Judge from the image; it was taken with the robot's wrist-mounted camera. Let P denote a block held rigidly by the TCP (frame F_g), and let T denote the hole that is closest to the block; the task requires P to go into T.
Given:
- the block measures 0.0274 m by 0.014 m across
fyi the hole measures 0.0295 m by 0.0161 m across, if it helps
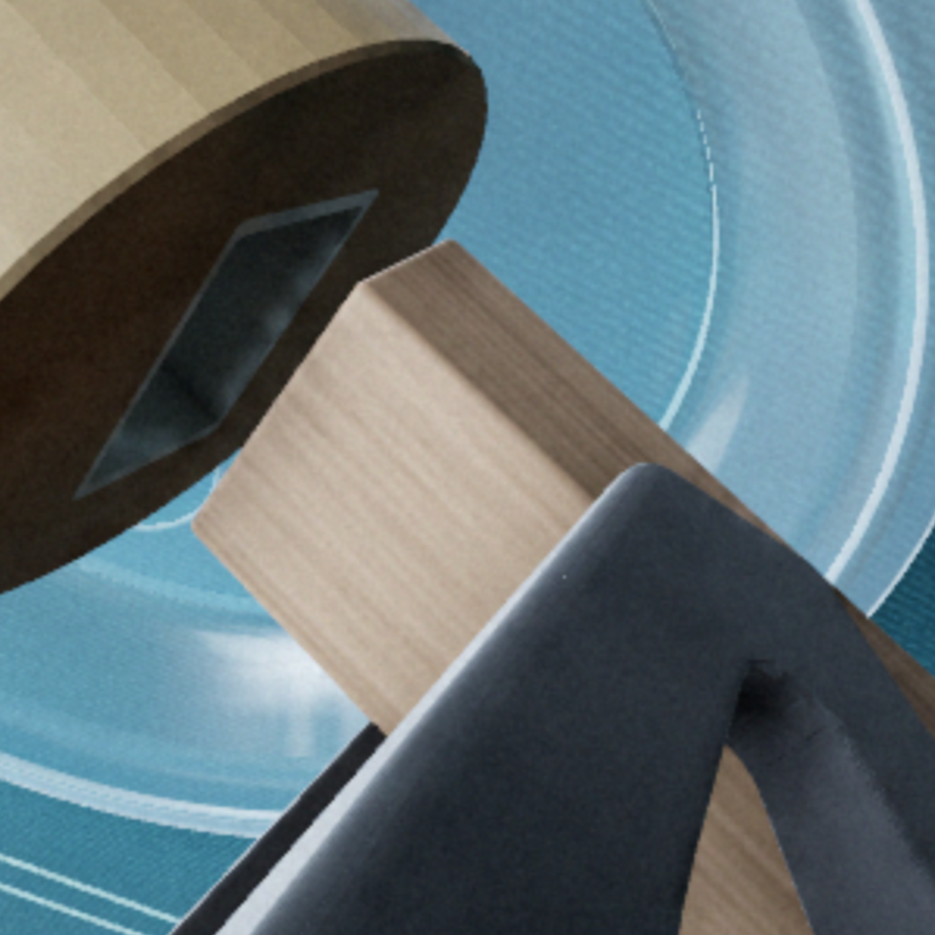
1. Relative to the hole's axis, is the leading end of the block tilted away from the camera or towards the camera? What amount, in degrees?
3° towards

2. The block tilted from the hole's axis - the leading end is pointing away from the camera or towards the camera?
towards

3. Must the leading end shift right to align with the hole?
no

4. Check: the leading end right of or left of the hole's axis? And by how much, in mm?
3.4 mm right

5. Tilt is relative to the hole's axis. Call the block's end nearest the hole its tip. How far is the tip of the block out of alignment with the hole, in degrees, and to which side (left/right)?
3 degrees, left

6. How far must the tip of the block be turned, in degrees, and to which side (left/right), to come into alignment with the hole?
3 degrees, right

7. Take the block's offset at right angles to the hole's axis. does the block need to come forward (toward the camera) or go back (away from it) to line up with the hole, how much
back, 6.8 mm
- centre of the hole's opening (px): (225, 345)
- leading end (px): (317, 381)
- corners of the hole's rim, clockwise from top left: (238, 237), (365, 204), (216, 423), (85, 486)
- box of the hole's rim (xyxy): [85, 204, 365, 486]
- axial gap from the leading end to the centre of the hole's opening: 9.3 mm
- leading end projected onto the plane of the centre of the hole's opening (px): (238, 296)
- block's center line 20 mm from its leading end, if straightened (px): (501, 580)
